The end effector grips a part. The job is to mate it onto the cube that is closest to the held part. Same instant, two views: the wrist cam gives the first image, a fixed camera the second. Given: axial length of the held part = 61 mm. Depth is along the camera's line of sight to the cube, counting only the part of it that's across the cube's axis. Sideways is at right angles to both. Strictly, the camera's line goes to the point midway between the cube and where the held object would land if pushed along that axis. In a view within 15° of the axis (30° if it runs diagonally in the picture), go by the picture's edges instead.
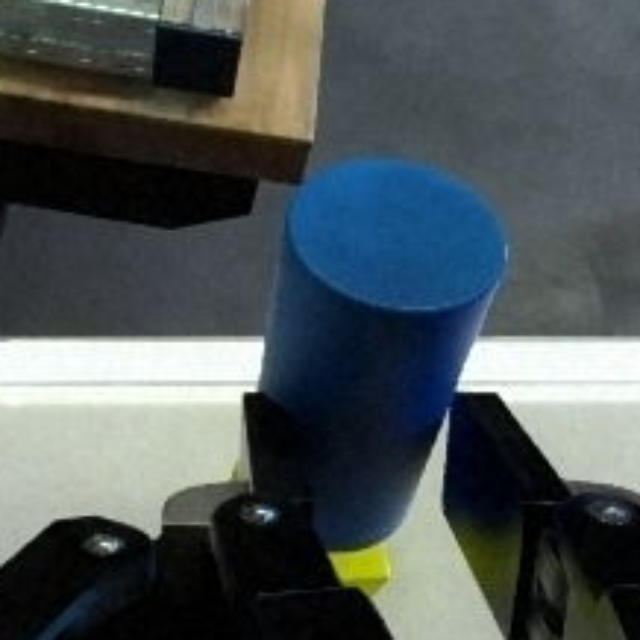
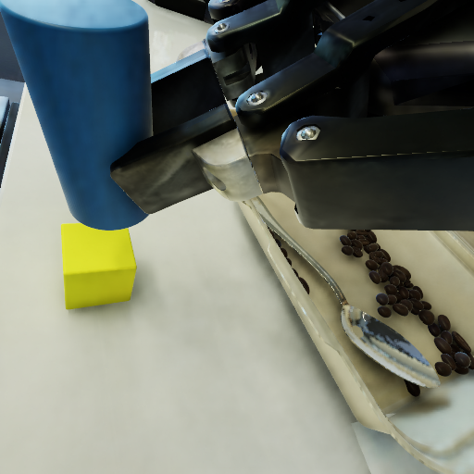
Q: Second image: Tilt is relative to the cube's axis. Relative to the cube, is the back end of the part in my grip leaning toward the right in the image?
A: No
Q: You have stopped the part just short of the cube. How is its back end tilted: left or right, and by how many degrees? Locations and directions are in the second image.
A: Left, 10°
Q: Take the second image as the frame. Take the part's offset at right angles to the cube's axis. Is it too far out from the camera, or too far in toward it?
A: Too far in toward the camera, 3.0 mm.
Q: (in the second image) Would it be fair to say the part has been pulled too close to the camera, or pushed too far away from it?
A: pulled
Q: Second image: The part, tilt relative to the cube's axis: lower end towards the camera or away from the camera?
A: away
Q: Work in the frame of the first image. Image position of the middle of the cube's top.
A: (312, 516)
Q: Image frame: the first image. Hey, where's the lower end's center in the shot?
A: (327, 479)
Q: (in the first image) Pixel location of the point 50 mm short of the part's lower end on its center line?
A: (385, 285)
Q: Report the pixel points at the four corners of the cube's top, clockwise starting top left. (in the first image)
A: (234, 457), (365, 448), (393, 578), (254, 590)
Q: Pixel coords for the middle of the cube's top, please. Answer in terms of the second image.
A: (98, 244)
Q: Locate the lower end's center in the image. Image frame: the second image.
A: (113, 200)
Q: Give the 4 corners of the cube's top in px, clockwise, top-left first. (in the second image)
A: (60, 222), (127, 220), (137, 267), (62, 274)
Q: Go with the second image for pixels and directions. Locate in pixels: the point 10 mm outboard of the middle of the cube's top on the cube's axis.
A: (99, 229)
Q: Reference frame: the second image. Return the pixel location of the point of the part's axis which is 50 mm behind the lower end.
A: (88, 54)
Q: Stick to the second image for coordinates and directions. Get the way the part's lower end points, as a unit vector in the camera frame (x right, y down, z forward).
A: [-0.18, 0.64, 0.75]
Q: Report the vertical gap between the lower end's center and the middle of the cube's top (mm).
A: 28.9 mm
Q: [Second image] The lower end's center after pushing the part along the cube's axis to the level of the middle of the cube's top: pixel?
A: (109, 250)
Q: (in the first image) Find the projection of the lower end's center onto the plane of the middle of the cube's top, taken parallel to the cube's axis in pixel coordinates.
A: (297, 535)
